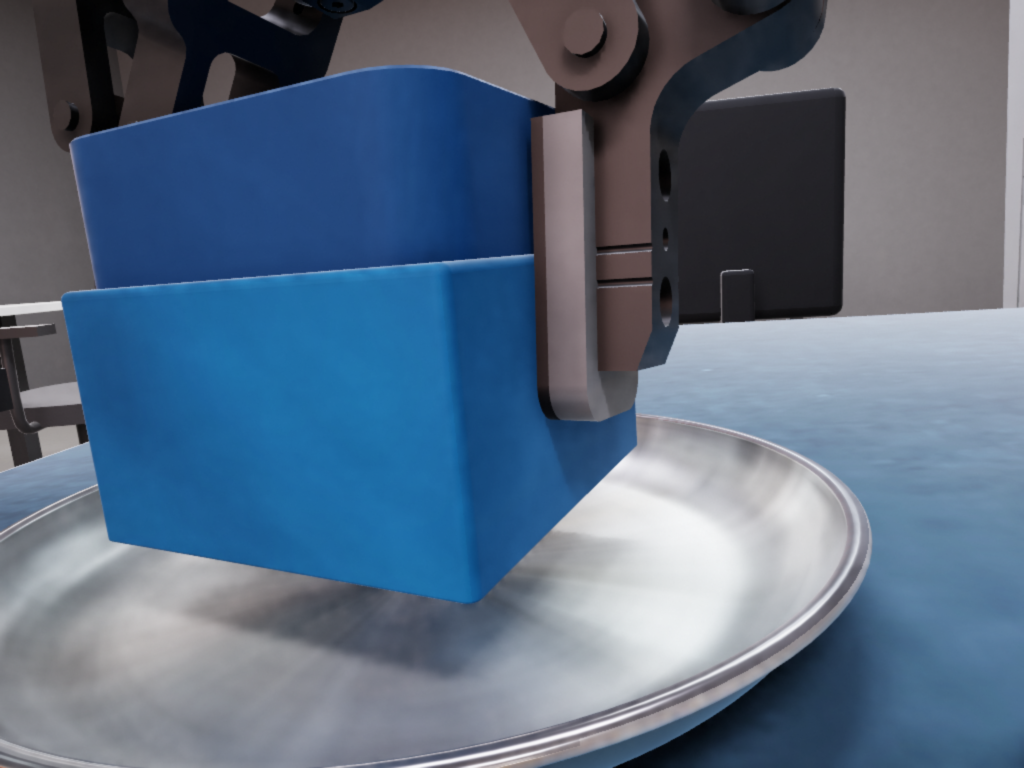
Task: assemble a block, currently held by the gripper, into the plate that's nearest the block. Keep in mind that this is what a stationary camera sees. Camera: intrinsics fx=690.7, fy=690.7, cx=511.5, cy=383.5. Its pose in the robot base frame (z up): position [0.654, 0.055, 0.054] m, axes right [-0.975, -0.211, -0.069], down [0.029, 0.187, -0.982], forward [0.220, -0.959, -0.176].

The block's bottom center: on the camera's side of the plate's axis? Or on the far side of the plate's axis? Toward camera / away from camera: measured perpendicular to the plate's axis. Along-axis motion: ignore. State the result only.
Camera's side

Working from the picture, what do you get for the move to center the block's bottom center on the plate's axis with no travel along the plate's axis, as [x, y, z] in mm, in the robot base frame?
[-0.4, -5.9, 0.0]

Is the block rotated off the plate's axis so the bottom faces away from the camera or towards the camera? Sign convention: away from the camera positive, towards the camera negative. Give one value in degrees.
0

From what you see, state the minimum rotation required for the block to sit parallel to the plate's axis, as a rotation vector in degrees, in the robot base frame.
[1, -1, 0]

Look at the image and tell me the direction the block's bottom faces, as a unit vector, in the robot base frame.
[-0.01, -0.01, -1.00]

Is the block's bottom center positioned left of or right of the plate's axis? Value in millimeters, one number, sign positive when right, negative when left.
-3

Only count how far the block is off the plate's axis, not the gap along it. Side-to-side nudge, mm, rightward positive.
3 mm
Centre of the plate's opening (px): (419, 493)
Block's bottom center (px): (403, 487)
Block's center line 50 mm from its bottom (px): (367, 173)
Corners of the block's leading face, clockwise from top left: (103, 541), (368, 430), (639, 444), (475, 607)
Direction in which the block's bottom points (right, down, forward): [0.08, 0.98, 0.18]
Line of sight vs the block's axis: 72°
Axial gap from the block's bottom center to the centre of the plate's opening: 3 mm
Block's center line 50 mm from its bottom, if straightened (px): (371, 173)
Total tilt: 1°
